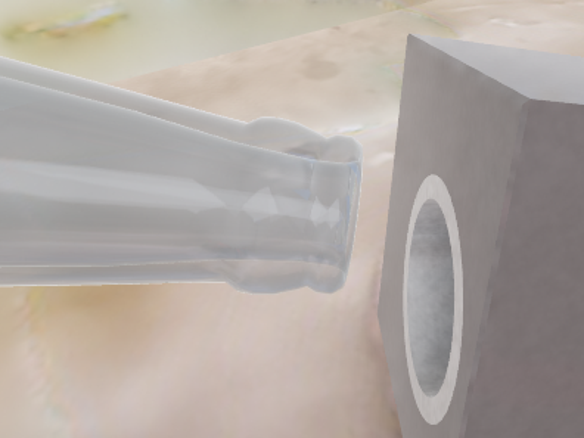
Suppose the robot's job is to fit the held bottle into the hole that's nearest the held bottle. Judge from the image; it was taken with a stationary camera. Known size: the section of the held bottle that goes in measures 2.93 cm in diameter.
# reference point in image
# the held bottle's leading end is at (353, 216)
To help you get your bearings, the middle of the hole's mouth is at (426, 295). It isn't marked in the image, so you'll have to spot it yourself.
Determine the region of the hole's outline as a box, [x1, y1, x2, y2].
[407, 198, 454, 397]
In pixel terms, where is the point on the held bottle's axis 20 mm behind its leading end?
(230, 201)
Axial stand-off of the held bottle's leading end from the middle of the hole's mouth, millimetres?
13.7 mm
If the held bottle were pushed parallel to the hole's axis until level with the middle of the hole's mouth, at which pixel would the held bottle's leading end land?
(430, 219)
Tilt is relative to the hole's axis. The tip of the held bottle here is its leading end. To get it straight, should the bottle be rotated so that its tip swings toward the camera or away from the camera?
Away from the camera
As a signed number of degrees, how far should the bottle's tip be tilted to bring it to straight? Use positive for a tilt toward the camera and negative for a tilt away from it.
-2°
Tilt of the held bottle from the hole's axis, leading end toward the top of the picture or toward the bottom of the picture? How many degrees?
Down, 5 degrees
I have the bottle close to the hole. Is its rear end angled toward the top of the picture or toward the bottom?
Top
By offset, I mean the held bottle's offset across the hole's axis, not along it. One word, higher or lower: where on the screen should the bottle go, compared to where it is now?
lower
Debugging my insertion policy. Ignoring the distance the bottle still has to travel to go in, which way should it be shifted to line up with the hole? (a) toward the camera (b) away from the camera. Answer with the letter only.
b
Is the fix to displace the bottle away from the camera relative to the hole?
Yes
